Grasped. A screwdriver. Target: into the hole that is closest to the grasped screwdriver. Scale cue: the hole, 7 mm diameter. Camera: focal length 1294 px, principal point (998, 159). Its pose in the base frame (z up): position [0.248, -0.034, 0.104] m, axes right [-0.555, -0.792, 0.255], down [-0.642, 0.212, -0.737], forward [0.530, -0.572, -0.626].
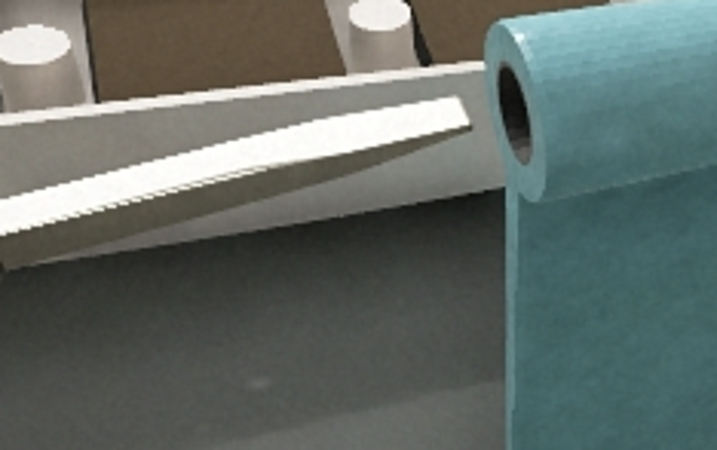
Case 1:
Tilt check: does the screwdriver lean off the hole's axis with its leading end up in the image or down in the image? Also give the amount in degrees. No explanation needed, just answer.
5° up
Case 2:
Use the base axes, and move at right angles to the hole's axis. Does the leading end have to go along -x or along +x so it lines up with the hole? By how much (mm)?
0 mm
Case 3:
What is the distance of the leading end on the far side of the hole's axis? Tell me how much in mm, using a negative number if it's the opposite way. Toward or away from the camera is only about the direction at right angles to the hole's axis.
0
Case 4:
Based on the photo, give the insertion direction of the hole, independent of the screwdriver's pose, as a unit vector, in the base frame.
[-0.02, -1.00, 0.00]
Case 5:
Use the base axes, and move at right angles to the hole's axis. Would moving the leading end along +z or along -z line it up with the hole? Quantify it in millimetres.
1 mm -z
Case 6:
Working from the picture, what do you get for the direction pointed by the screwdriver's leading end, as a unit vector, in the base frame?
[-0.04, -0.99, 0.14]
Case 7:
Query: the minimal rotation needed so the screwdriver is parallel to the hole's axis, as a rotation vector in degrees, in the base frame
[8, 0, 1]
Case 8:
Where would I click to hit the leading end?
(466, 112)
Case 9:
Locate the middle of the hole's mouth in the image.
(514, 113)
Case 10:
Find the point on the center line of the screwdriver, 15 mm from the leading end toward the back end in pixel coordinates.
(231, 174)
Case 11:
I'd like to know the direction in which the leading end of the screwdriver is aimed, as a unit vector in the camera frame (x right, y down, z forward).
[0.84, -0.29, 0.46]
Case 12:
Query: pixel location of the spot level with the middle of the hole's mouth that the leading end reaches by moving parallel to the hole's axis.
(512, 104)
